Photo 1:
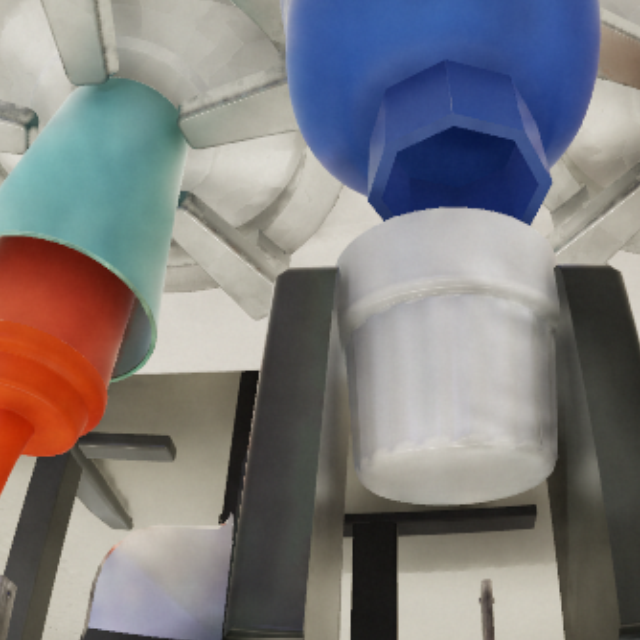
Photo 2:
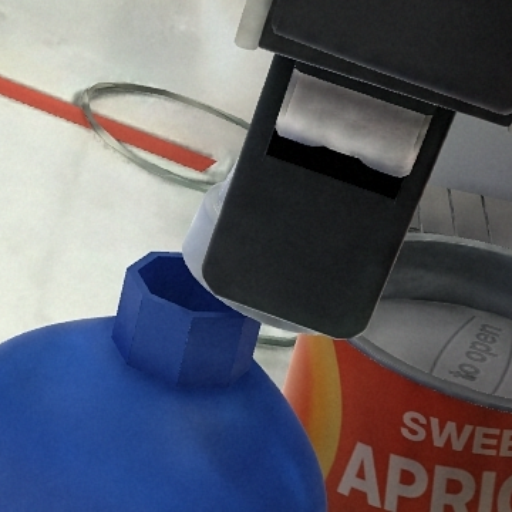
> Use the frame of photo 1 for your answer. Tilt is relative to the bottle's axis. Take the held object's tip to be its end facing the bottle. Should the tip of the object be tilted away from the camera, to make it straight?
Yes
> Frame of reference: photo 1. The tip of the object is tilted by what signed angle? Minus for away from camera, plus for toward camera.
+10°
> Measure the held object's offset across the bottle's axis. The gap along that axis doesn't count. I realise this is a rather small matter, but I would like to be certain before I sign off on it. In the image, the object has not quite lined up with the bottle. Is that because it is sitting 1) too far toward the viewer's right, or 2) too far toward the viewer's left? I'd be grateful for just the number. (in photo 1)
2
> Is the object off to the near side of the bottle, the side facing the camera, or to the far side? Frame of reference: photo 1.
far
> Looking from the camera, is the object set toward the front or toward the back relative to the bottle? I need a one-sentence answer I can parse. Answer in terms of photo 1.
It is set toward the back.
